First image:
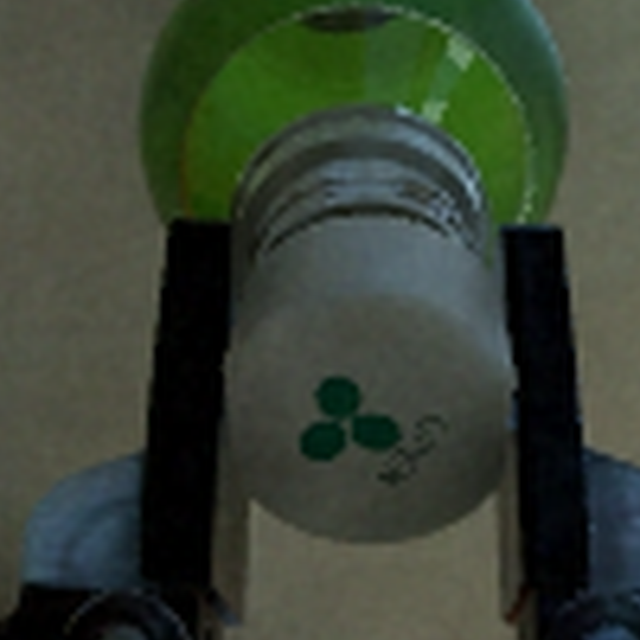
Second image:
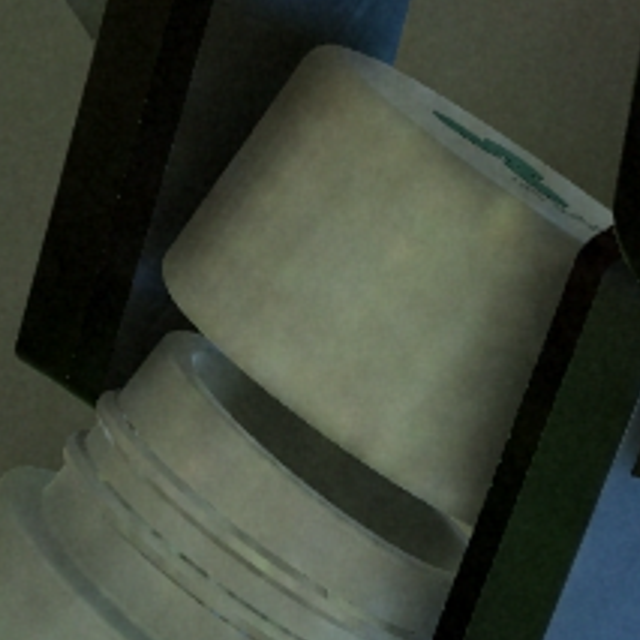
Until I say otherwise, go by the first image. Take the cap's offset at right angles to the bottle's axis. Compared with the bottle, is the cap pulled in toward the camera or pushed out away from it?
Pushed out
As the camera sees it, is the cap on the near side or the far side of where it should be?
the far side
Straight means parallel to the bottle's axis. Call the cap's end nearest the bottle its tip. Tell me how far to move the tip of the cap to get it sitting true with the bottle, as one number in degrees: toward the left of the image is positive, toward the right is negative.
3°
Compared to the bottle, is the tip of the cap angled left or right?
Right.
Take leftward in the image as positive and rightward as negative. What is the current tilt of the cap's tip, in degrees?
-3°
